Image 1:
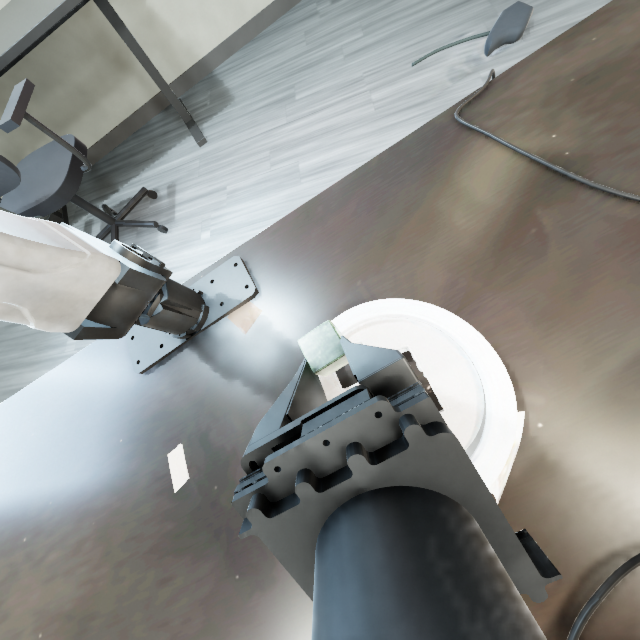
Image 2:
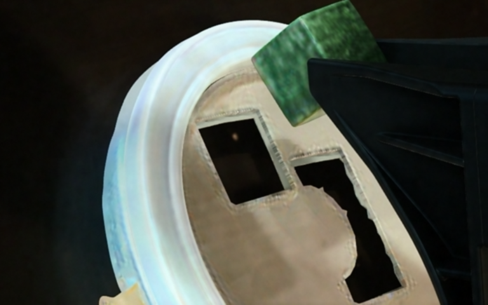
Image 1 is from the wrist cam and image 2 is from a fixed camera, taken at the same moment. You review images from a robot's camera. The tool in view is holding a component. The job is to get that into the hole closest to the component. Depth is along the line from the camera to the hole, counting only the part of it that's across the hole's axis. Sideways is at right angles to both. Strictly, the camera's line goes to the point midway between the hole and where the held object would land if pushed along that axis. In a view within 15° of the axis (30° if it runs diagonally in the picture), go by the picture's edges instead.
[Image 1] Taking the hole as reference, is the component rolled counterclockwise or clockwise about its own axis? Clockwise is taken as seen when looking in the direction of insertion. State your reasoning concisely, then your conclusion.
Across its leading end, its midline runs from (317, 362) to (347, 343)
Matched to the hole, that would run from (317, 360) to (348, 344)
So it's rolled about 6° counterclockwise
So: Counterclockwise

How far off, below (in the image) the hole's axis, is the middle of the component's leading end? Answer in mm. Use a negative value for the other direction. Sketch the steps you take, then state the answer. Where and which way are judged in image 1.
Leading end at (332, 352), hole at (352, 364)
Gap along the axis ≈ 41.1 mm
Pushed straight in, it lands at (341, 358)
Its miss has a component of 6.5 px toward the top of the picture
Scale that way ≈ 1.03 px/mm
Offset = 6.5 / 1.03 = 6.3 mm
So: -6.3

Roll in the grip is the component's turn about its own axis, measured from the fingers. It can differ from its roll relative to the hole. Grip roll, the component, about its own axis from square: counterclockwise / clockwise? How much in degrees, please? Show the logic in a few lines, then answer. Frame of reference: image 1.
Across its leading end, its midline runs from (317, 362) to (347, 343)
Square in the fingers, that would run from (317, 361) to (348, 343)
So it's rolled about 2° counterclockwise
So: 2° counterclockwise

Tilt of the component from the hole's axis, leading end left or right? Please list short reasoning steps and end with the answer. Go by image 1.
Leading end at (332, 352)
20 mm back along its center line: (325, 348)
If it were straight, that would be at (326, 348)
The difference has a component of 1.6 px left
At about 1.29 px/mm, that's 1.6 / 1.29 = 1.2 mm
Its rear end leans asin(1.2 / 20) = 3° that way, so its leading end points right
So: Right
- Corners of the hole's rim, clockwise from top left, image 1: (328, 356), (361, 341), (377, 373), (342, 389)
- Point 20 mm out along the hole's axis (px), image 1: (349, 362)
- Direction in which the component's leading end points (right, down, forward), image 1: [0.32, 0.29, 0.90]
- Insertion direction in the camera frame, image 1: [0.26, 0.27, 0.93]
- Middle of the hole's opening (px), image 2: (245, 155)
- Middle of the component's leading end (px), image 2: (295, 83)
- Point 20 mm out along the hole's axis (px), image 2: (280, 131)
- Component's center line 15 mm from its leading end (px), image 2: (321, 62)
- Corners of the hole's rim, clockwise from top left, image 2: (192, 121), (257, 106), (295, 188), (232, 206)
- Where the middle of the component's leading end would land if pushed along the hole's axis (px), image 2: (221, 134)

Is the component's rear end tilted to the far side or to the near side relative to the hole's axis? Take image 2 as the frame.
Near side

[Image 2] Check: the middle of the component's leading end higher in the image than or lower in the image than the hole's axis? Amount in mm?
11.3 mm higher

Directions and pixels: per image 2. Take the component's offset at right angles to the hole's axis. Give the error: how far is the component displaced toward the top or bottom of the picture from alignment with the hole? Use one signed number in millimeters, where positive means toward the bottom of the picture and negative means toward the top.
-11.3 mm
